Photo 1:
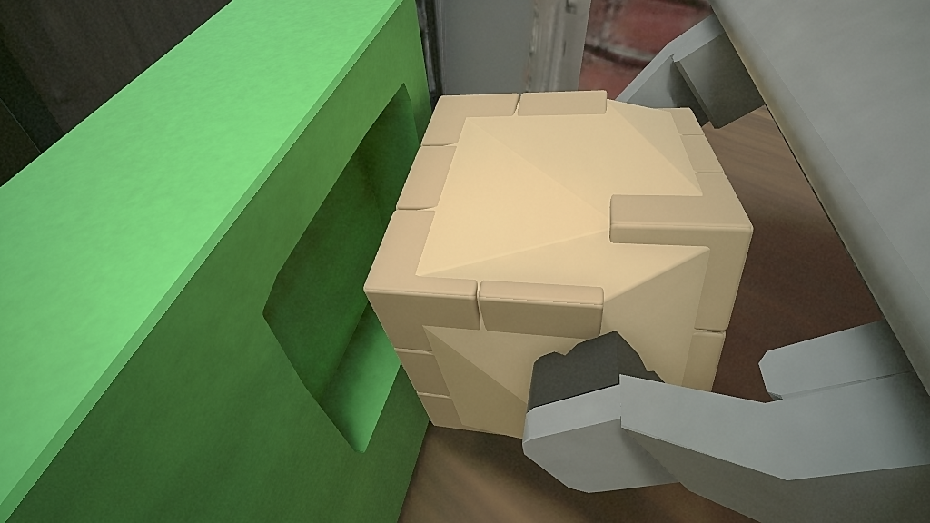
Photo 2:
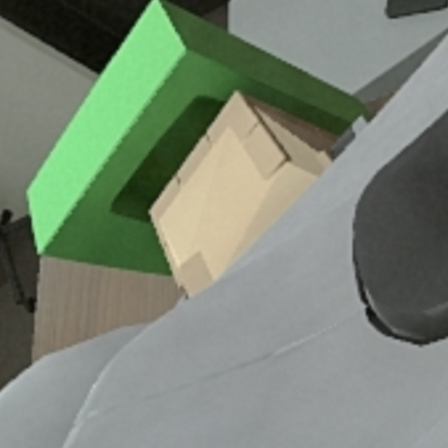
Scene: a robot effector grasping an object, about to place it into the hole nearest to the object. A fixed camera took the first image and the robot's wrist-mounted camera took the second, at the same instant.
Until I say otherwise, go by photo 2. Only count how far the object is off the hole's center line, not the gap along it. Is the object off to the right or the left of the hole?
It's off to the right.
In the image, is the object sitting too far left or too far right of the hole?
Right
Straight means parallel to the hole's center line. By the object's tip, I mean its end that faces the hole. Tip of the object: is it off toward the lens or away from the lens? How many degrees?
Away from the lens, 5.9°
